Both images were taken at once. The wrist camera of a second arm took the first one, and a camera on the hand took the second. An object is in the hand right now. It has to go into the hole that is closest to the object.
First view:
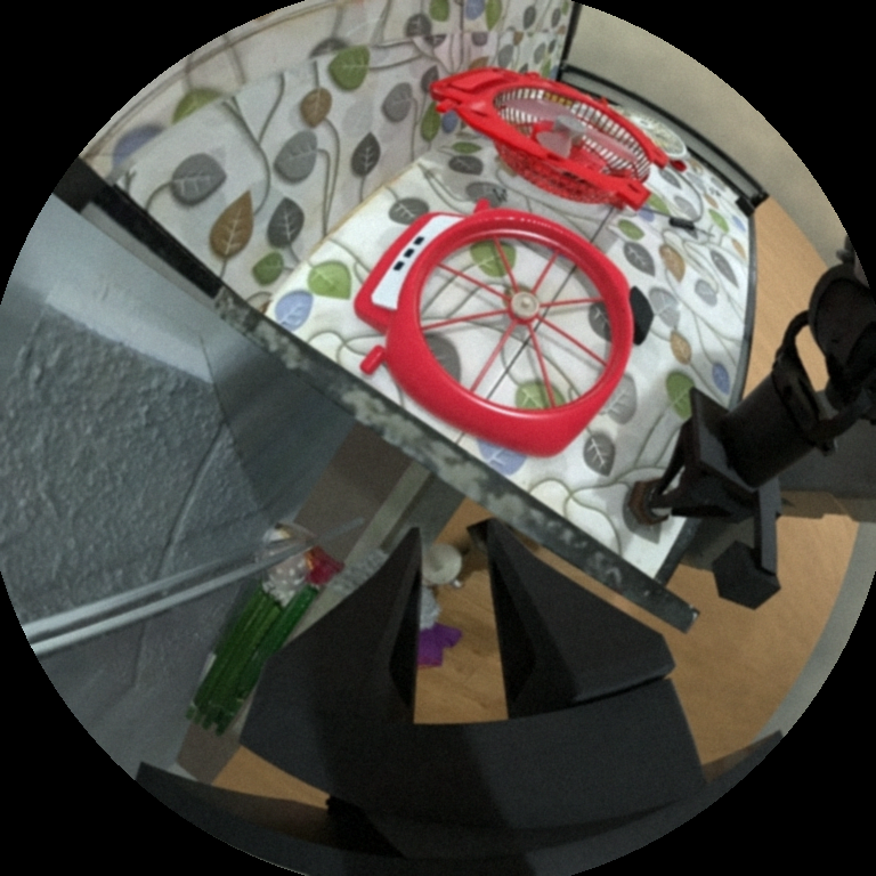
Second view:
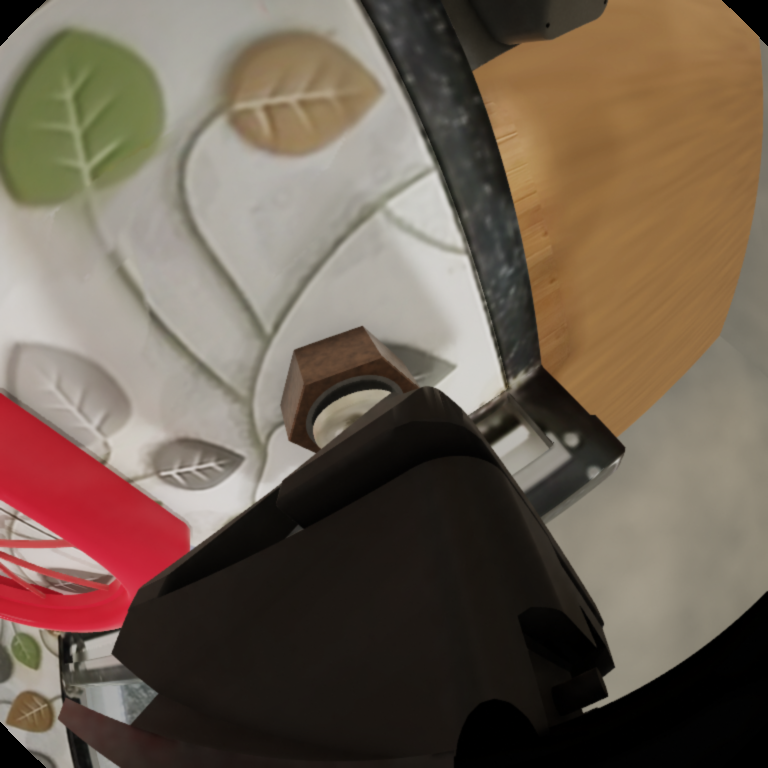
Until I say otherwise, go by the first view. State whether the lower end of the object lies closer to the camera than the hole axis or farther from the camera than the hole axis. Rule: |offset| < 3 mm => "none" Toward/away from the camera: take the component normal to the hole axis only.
none

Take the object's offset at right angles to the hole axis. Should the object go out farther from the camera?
No

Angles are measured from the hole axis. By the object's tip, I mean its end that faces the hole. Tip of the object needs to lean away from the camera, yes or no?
No

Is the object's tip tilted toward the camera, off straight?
No.
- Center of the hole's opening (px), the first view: (657, 501)
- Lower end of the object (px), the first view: (662, 498)
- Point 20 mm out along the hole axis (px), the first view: (670, 503)
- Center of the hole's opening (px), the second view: (356, 416)
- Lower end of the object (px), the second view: (358, 419)
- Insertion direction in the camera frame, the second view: [-0.36, -0.62, 0.70]
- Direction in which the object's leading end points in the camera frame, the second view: [-0.34, -0.73, 0.59]
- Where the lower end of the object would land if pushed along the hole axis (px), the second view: (353, 410)
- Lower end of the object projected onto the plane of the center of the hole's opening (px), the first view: (659, 498)
